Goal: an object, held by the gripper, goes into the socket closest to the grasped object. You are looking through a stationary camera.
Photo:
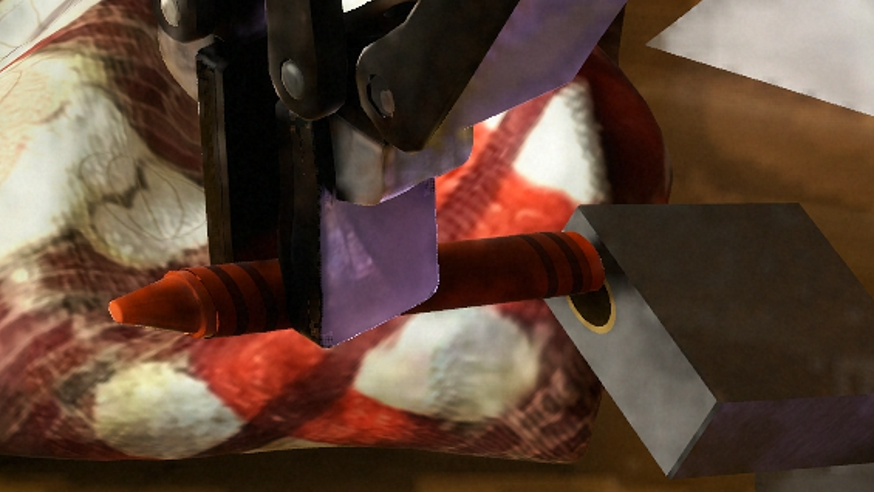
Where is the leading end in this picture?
[584, 260]
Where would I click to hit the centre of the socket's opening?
[587, 291]
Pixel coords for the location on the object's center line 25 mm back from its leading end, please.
[464, 273]
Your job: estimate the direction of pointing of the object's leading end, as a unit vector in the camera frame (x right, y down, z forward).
[0.72, -0.09, 0.69]
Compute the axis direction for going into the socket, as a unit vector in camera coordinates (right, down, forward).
[0.77, -0.03, 0.64]
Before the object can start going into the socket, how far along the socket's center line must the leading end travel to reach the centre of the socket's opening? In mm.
2.9 mm
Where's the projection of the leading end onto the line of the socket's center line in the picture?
[573, 292]
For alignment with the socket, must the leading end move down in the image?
yes
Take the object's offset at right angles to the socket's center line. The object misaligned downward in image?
No
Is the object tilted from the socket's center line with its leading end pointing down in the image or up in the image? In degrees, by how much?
3° up
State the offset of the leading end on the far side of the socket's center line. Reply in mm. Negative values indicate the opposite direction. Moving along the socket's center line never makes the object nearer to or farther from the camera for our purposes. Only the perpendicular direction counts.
-2.8
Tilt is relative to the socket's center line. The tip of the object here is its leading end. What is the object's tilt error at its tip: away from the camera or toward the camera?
The tip is off by 4° away from the camera.
